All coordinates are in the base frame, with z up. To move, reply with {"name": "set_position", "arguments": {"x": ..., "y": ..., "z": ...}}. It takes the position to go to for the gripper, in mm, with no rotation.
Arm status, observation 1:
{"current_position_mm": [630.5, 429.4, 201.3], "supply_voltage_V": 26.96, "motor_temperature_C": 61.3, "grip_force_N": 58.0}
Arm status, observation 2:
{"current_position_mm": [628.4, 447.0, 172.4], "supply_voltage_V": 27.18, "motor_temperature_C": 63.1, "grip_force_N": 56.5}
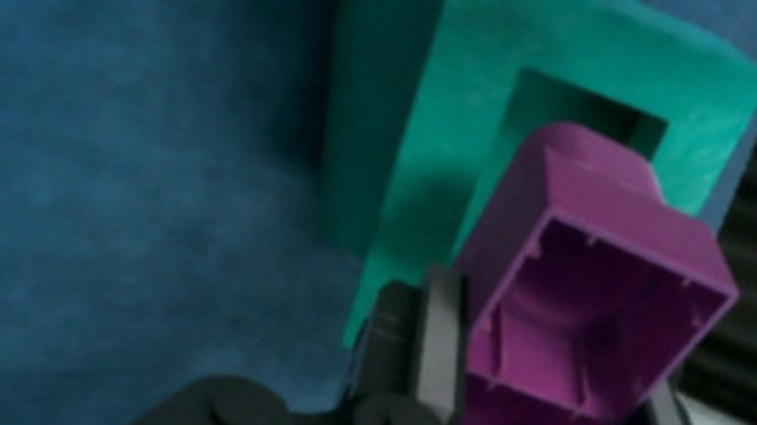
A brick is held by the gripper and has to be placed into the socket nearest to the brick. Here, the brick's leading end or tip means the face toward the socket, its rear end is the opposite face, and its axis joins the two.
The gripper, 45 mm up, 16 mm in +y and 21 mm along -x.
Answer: {"name": "set_position", "arguments": {"x": 607.4, "y": 463.0, "z": 217.4}}

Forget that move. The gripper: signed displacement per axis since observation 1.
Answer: [-2.1, 17.6, -28.9]
